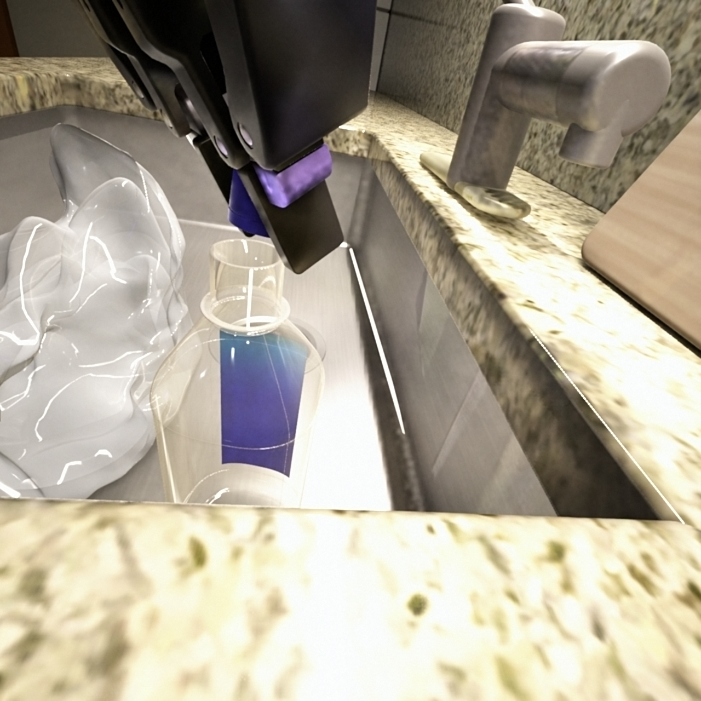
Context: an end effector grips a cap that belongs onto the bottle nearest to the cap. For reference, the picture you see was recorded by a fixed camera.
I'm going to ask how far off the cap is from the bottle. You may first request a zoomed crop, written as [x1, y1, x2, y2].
[150, 140, 340, 330]
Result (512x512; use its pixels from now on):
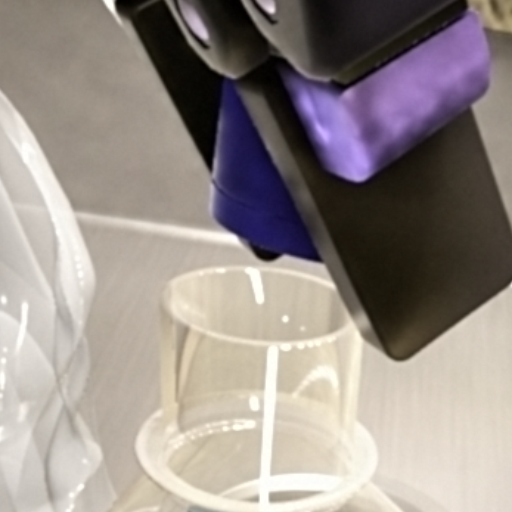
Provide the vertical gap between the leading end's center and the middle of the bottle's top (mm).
7.9 mm
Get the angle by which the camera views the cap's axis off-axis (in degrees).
75 degrees
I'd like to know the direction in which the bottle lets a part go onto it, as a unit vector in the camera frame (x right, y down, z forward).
[-0.17, 0.80, 0.57]
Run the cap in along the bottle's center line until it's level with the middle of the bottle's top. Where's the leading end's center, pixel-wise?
(326, 290)
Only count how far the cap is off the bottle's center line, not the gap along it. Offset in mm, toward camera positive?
-6.8 mm
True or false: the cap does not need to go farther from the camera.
True
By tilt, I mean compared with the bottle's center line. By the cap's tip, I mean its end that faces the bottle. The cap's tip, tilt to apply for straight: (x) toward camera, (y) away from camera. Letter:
y
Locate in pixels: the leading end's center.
(330, 232)
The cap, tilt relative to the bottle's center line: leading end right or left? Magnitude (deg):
Left, 4 degrees
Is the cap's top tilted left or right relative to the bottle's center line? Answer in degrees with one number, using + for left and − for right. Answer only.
-4
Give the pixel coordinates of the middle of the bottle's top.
(264, 304)
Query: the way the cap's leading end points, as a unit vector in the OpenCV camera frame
[-0.23, 0.84, 0.49]
